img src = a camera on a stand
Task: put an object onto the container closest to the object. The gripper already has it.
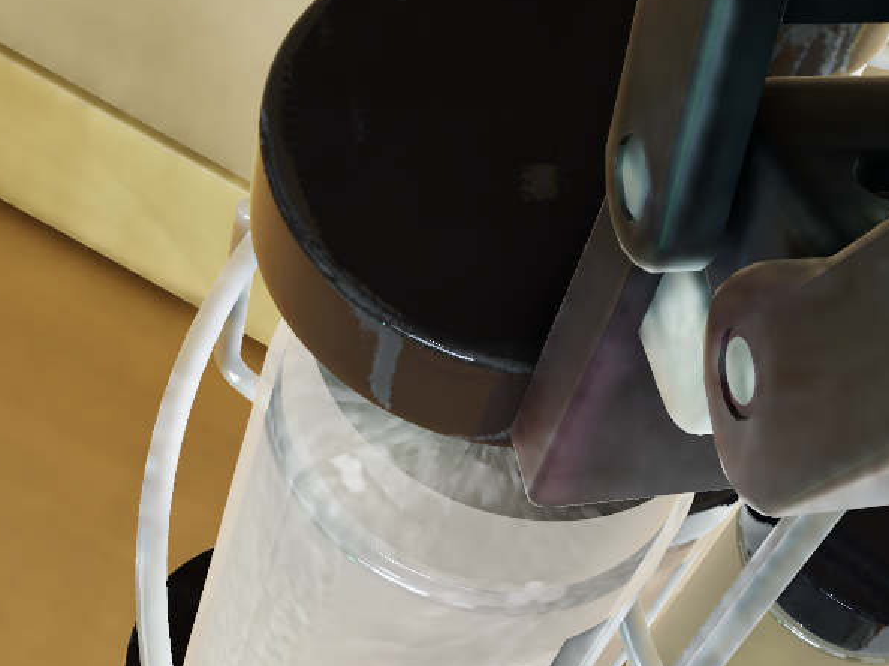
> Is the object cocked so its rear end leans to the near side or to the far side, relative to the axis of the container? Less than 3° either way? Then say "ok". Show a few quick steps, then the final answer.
If it were straight, the object would be seen about 38° from end-on
It's seen about 36° from end-on
Its rear end leans 38 - 36 = 2° to the near side, so its lower end points to the far side
So: ok
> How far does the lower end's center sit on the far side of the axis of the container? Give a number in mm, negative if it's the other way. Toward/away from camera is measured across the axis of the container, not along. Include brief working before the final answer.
Lower end at [511, 226], container at [492, 404]
Gap along the axis ≈ 23.7 mm
Pushed straight on, it lands at [453, 366]
Its miss has a component of 19.6 px to the far side
Scale that way ≈ 8.74 px/mm
Offset = 19.6 / 8.74 = 2.2 mm
So: 2.2
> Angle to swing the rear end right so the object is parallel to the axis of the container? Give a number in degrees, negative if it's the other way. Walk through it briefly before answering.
Lower end at [511, 226]
10 mm back along its center line: [530, 157]
If it were straight, that would be at [539, 158]
The difference has a component of 7.8 px left
At about 12.16 px/mm, that's 7.8 / 12.16 = 0.6 mm
Its rear end leans asin(0.6 / 10) = 3° that way, so its lower end points right
So: 3
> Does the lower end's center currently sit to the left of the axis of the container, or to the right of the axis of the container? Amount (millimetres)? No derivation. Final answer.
4.8 mm left
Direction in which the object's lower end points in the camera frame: [-0.24, 0.47, 0.85]
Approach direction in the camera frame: [-0.30, 0.47, 0.83]
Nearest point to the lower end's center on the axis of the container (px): [553, 267]
